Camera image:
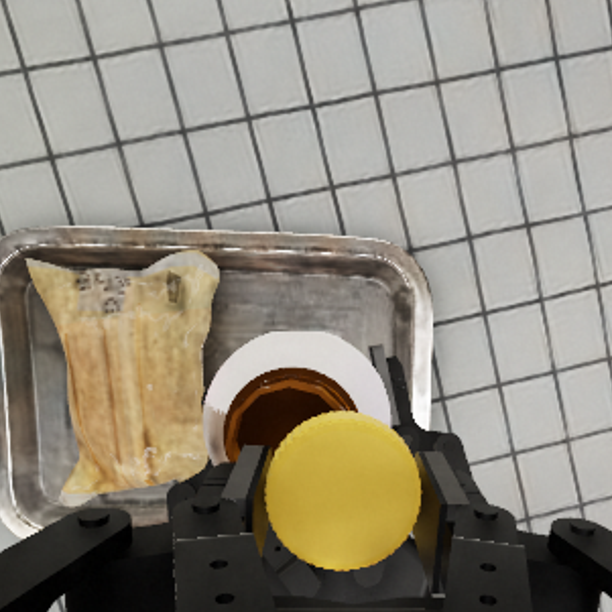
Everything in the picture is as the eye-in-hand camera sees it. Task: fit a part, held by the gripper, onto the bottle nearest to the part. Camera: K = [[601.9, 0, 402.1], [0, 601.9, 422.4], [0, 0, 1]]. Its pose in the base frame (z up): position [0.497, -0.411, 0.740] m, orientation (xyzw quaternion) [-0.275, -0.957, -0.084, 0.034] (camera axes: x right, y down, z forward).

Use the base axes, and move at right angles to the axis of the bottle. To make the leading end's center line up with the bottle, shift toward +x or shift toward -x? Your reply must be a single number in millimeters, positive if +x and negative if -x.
6.7
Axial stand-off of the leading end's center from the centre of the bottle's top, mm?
Can't tell exactly when looking along the axis: roughly 0 to 10 mm. A side view would help.
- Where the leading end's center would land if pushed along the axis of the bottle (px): [343, 480]
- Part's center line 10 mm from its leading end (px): [344, 493]
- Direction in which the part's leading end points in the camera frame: [-0.12, -0.14, 0.98]
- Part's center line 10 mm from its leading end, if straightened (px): [344, 494]
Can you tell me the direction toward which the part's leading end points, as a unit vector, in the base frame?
[0.01, 0.00, -1.00]
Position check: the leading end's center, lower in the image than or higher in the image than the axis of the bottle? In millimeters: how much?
10.1 mm lower
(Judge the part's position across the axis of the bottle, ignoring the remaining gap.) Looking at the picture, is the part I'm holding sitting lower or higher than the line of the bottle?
lower
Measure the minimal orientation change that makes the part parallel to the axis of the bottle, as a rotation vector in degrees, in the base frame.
[0, 0, 0]
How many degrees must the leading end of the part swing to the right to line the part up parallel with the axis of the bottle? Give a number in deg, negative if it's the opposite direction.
0
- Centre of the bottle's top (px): [290, 445]
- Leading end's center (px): [343, 484]
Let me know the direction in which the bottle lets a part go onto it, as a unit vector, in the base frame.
[0.00, 0.00, -1.00]
